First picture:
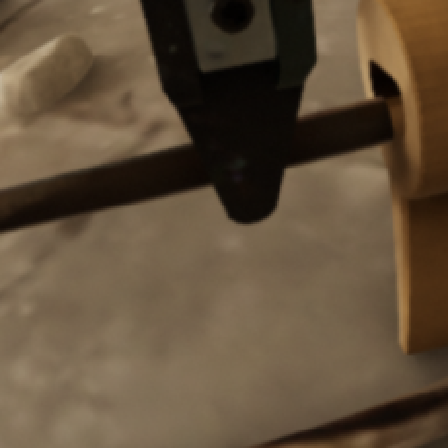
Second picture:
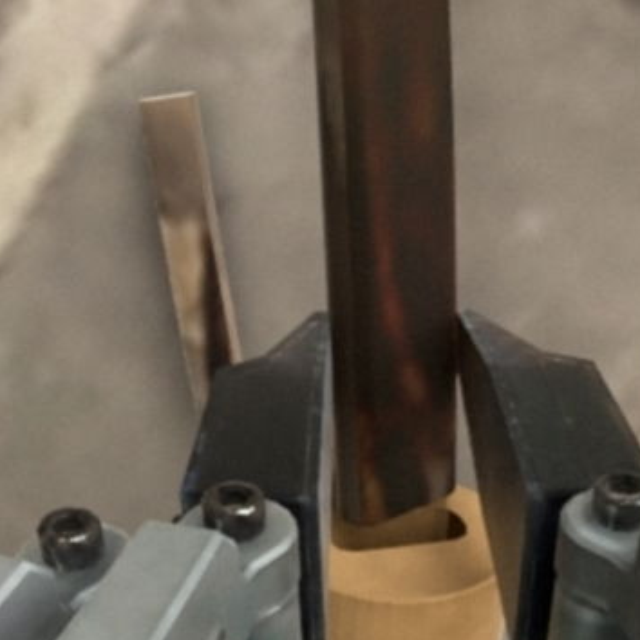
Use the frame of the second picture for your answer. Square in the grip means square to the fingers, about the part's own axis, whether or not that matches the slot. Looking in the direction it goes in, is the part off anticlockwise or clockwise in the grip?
anticlockwise
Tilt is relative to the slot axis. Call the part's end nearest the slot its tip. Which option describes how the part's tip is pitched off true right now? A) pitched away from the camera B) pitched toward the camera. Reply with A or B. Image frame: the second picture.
A
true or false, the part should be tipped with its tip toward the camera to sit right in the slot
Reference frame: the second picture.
true
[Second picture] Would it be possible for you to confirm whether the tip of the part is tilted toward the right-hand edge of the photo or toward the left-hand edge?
It is tilted toward the right-hand edge.
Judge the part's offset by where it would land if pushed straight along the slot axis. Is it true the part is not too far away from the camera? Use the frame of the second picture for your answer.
No
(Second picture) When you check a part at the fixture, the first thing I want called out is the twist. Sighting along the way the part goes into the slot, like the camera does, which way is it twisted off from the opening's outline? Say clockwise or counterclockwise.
counterclockwise
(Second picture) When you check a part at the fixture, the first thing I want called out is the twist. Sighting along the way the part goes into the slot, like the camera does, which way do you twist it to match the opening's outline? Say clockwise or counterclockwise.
clockwise
